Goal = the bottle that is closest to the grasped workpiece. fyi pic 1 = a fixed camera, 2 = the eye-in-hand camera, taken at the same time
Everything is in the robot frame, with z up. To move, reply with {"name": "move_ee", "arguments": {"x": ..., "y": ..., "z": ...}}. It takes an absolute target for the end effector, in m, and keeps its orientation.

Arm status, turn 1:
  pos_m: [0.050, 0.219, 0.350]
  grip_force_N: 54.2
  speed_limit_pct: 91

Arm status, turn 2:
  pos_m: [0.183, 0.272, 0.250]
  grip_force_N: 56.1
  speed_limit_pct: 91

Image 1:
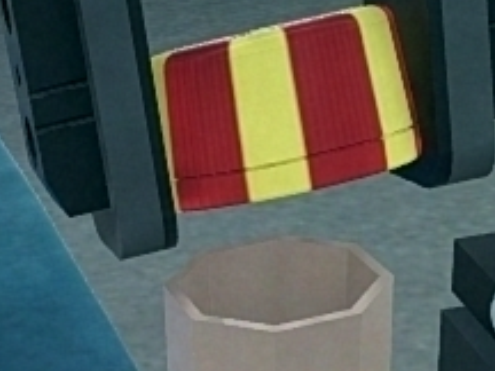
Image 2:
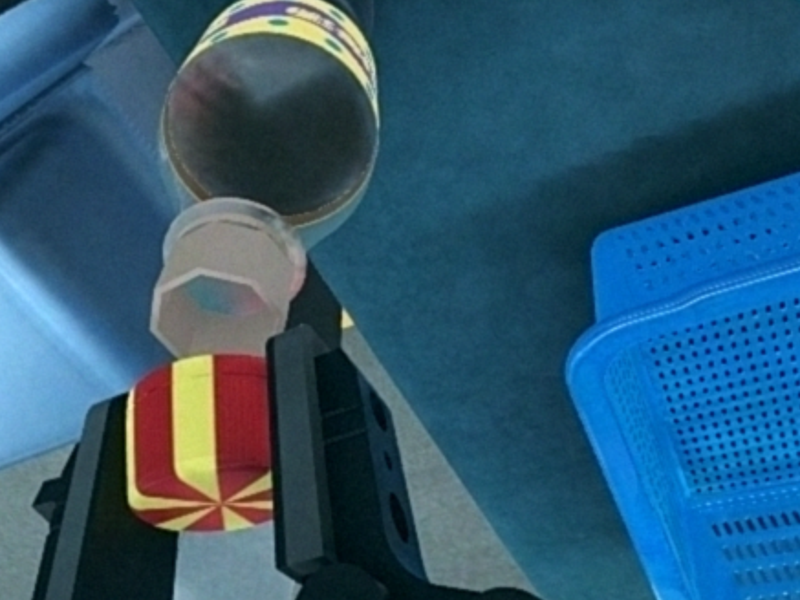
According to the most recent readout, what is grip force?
56.1 N

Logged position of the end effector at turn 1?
[0.050, 0.219, 0.350]
